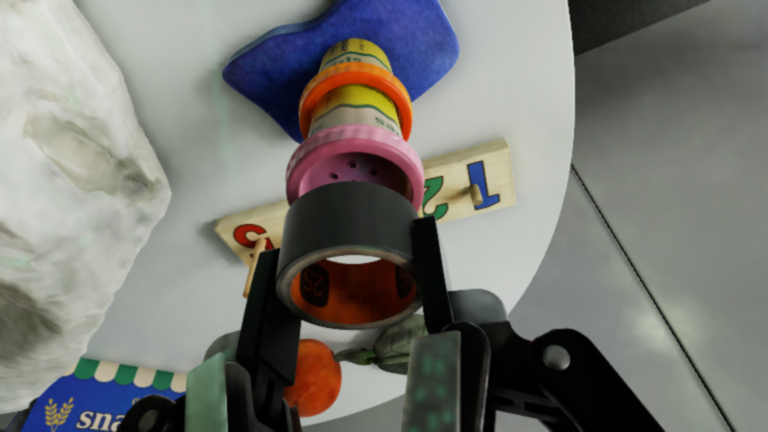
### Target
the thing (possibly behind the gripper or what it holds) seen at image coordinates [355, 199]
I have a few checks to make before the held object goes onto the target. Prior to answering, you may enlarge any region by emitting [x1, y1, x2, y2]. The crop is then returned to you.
[190, 110, 440, 360]
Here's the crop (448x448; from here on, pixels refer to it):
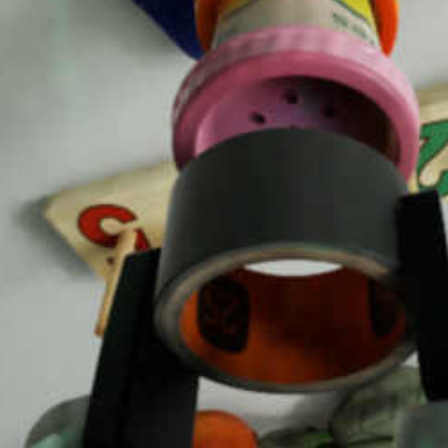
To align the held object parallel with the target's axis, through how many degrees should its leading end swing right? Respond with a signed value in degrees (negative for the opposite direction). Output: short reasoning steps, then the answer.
Leading end at (292, 215)
20 mm back along its center line: (293, 301)
If it were straight, that would be at (291, 300)
The difference has a component of 2.0 px right
At about 5.8 px/mm, that's 2.0 / 5.8 = 0.3 mm
Its tail end leans asin(0.3 / 20) = 1° that way, so its leading end points left
Answer: 1
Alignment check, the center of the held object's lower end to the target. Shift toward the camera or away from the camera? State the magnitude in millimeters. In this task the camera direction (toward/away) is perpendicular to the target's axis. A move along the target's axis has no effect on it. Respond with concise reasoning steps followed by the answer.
Leading end at (292, 215), target at (295, 159)
Gap along the axis ≈ 12.0 mm
Pushed straight on, it lands at (293, 173)
Its miss has a component of 13.2 px away from the camera
Scale that way ≈ 3.62 px/mm
Offset = 13.2 / 3.62 = 3.6 mm
Answer: toward, 3.6 mm
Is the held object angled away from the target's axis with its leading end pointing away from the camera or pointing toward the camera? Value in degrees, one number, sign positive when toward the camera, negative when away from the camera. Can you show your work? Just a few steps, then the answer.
Leading end at (292, 215)
20 mm back along its center line: (293, 301)
If it were straight, that would be at (291, 300)
The difference has a component of 1.5 px away from the camera
At about 3.48 px/mm, that's 1.5 / 3.48 = 0.4 mm
Its tail end leans asin(0.4 / 20) = 1° that way, so its leading end points toward the camera
Answer: 1
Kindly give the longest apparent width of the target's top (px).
244 px
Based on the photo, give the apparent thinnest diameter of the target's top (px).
182 px
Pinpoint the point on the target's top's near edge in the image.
(298, 55)
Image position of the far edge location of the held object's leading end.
(291, 288)
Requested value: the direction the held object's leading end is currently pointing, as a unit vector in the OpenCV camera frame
[-0.05, -0.72, 0.69]
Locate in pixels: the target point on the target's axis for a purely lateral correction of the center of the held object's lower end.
(295, 202)
